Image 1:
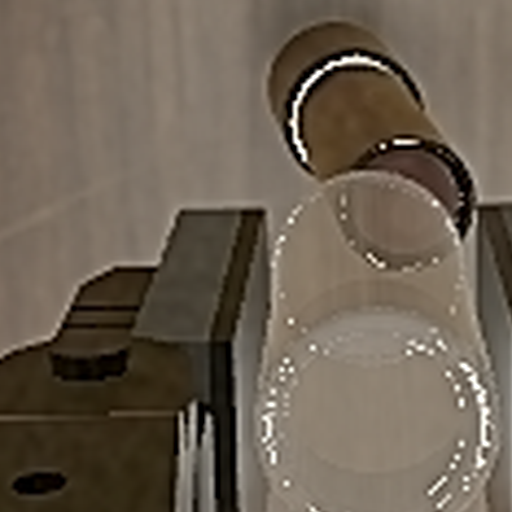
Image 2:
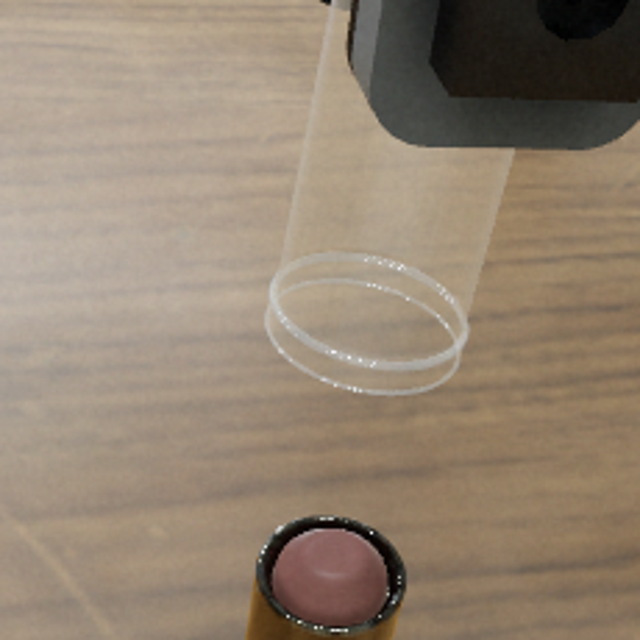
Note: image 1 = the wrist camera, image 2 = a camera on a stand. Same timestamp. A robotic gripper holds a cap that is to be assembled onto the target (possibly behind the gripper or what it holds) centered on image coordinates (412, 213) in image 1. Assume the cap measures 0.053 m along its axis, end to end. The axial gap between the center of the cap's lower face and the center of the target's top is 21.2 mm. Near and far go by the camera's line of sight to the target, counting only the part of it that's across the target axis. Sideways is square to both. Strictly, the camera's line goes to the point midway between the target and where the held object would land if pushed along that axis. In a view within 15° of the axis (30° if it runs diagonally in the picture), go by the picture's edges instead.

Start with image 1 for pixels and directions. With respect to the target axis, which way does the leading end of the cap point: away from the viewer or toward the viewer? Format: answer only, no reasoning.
Away
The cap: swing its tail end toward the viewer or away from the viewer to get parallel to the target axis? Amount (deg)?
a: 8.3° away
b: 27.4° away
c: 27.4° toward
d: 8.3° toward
a
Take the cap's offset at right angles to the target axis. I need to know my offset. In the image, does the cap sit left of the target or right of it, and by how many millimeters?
Left of it, 6.3 mm
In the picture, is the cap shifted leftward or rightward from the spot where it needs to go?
It's shifted leftward.
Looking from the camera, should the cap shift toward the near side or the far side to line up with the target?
Far side
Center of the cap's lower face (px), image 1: (368, 264)
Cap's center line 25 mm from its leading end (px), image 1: (372, 330)
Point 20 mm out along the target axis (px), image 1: (448, 270)
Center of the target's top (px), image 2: (336, 551)
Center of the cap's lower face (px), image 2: (363, 336)
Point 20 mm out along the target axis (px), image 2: (366, 408)
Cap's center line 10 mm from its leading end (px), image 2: (386, 242)
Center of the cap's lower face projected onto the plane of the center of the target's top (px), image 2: (333, 489)
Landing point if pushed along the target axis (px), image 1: (337, 203)
